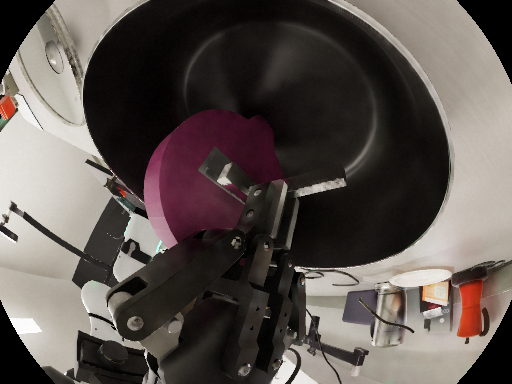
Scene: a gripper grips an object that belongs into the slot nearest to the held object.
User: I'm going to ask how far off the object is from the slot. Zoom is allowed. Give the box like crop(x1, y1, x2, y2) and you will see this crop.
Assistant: crop(150, 80, 370, 300)
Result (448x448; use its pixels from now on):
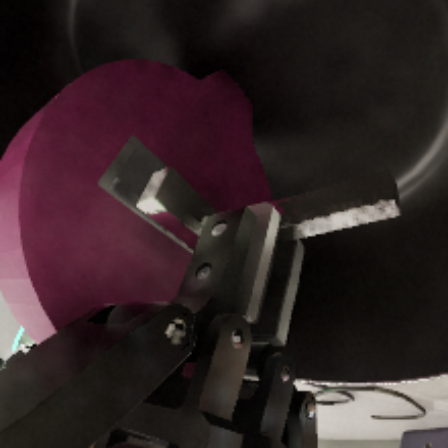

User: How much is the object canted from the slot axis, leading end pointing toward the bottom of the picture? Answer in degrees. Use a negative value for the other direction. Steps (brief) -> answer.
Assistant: Leading end at [199, 238]
50 mm back along its center line: [334, 198]
If it were straight, that would be at [332, 217]
The difference has a component of 18.3 px toward the top of the picture
At about 3.59 px/mm, that's 18.3 / 3.59 = 5.1 mm
Its tail end leans asin(5.1 / 50) = 6° that way, so its leading end points toward the bottom of the picture
Answer: 6

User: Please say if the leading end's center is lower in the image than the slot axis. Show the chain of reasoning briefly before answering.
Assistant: Leading end at [199, 238], slot at [185, 219]
Gap along the axis ≈ 4.7 mm
Pushed straight in, it lands at [189, 239]
Its miss has a component of 20.7 px toward the bottom of the picture
Scale that way ≈ 2.81 px/mm
Offset = 20.7 / 2.81 = 7.4 mm
Answer: Yes

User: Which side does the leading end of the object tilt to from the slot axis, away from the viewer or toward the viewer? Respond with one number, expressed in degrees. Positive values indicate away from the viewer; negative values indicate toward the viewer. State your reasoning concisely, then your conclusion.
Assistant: Leading end at [199, 238]
50 mm back along its center line: [334, 198]
If it were straight, that would be at [332, 217]
The difference has a component of 7.1 px away from the viewer
At about 1.37 px/mm, that's 7.1 / 1.37 = 5.2 mm
Its tail end leans asin(5.2 / 50) = 6° that way, so its leading end points toward the viewer
Answer: -6

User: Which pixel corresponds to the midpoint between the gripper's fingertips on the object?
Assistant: [263, 224]

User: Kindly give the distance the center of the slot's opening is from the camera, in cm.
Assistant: 13.9 cm

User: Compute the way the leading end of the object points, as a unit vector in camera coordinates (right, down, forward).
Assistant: [-0.79, 0.24, 0.56]

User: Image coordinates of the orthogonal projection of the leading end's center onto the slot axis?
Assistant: [195, 217]
